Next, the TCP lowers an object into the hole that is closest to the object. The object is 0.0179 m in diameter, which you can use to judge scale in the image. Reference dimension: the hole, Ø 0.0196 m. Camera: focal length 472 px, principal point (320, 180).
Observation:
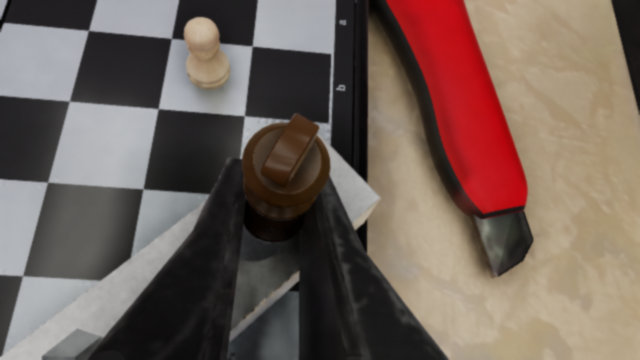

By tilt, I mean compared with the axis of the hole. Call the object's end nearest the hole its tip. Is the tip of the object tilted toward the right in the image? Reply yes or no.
no
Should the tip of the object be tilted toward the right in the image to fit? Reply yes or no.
yes
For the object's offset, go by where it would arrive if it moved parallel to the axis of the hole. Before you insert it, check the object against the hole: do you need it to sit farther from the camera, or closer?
Closer
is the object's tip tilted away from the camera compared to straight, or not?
yes
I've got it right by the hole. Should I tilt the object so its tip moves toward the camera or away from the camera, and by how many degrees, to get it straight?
Tip toward the camera, 4.6°
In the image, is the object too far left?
No
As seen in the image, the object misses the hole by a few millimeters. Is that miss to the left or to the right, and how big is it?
To the right, 5.4 mm
